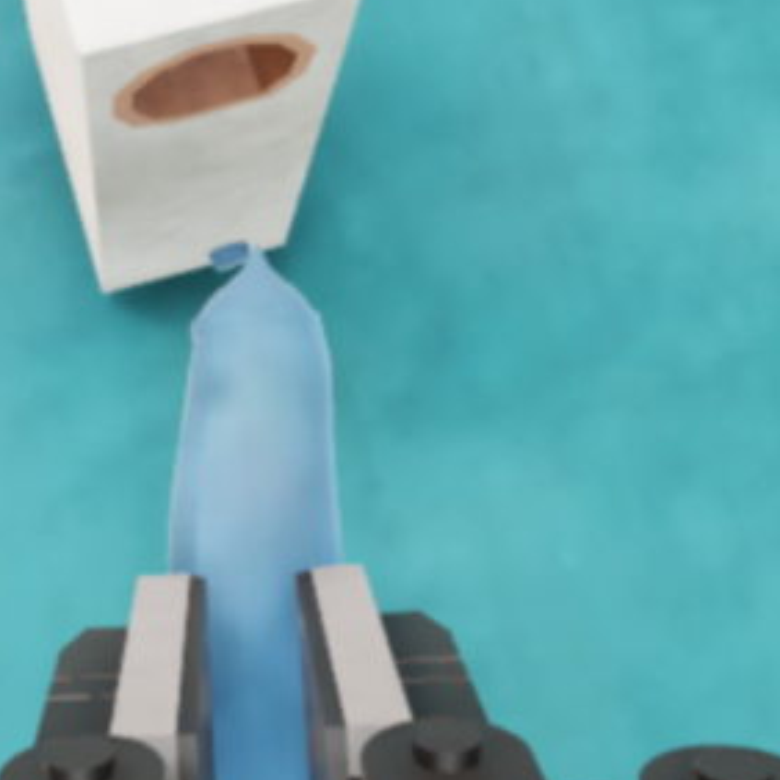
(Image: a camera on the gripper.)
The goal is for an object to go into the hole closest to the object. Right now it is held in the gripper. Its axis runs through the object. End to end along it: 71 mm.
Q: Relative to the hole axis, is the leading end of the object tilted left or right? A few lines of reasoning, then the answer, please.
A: Leading end at [257, 241]
50 mm back along its center line: [251, 741]
If it were straight, that would be at [406, 722]
The difference has a component of 154.4 px left
At about 10.33 px/mm, that's 154.4 / 10.33 = 14.9 mm
Its tail end leans asin(14.9 / 50) = 17° that way, so its leading end points right
=> right
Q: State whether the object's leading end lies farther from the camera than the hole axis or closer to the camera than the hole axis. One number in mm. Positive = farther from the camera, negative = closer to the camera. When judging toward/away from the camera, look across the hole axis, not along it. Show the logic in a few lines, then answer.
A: Leading end at [257, 241], hole at [214, 82]
Gap along the axis ≈ 15.8 mm
Pushed straight in, it lands at [214, 106]
Its miss has a component of 23.0 px farther from the camera
Scale that way ≈ 3.22 px/mm
Offset = 23.0 / 3.22 = 7.1 mm
=> +7.1
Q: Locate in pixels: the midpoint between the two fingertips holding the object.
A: [257, 696]
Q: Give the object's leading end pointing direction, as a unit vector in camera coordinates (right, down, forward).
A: [0.03, -0.96, 0.26]
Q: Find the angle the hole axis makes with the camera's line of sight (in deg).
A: 70°
